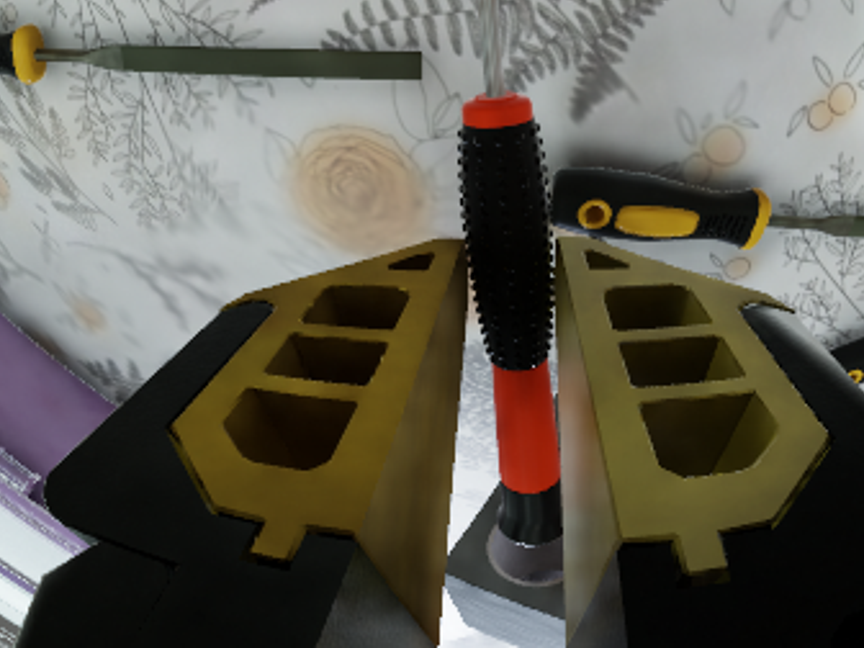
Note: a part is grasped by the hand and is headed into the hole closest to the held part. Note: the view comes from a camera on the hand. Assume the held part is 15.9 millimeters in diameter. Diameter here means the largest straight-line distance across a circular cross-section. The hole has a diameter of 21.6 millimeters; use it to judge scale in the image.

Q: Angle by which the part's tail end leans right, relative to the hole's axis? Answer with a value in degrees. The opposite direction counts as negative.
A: 2
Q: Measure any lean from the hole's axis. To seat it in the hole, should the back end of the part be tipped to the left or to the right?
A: left
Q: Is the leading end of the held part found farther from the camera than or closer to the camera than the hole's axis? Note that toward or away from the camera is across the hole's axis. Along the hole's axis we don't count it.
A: Closer
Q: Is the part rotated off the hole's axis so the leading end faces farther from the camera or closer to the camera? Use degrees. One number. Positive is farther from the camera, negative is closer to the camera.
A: -9
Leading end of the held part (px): [534, 521]
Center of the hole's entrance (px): [538, 544]
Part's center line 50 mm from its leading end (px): [518, 346]
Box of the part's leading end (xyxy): [497, 496, 572, 548]
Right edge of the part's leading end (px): [571, 516]
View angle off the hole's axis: 27°
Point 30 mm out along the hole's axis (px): [528, 481]
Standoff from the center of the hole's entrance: 15.5 mm
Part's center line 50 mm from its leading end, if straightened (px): [511, 377]
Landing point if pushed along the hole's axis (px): [539, 550]
